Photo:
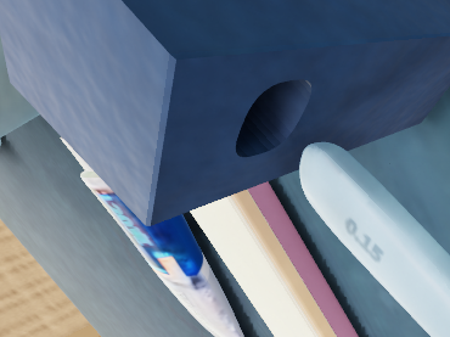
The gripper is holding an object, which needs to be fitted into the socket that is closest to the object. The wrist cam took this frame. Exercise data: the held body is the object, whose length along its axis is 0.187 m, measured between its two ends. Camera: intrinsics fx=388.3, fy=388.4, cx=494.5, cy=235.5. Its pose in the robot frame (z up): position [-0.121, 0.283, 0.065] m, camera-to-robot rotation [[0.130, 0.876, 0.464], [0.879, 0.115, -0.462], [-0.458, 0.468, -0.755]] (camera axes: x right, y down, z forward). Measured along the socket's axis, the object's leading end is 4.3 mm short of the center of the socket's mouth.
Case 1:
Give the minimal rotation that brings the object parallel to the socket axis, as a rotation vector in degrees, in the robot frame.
[-4, 5, -11]
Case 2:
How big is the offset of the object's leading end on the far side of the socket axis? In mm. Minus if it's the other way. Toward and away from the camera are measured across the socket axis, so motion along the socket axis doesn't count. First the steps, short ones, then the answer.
Leading end at (305, 152), socket at (273, 120)
Gap along the axis ≈ 4.3 mm
Pushed straight in, it lands at (291, 135)
Its miss has a component of 22.6 px further from the camera
Scale that way ≈ 2.52 px/mm
Offset = 22.6 / 2.52 = 9.0 mm
So: 9.0
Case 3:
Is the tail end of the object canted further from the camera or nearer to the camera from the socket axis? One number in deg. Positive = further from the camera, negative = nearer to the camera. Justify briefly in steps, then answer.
If it were straight, the object would be seen about 69° from end-on
It's seen about 56° from end-on
Its tail end leans 69 - 56 = 13° nearer to the camera, so its leading end points further from the camera
So: -13
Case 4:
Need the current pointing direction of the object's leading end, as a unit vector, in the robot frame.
[-0.65, -0.75, -0.12]
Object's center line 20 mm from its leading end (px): (370, 222)
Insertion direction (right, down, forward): [-0.65, -0.76, -0.07]
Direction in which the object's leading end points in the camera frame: [-0.69, -0.71, 0.14]
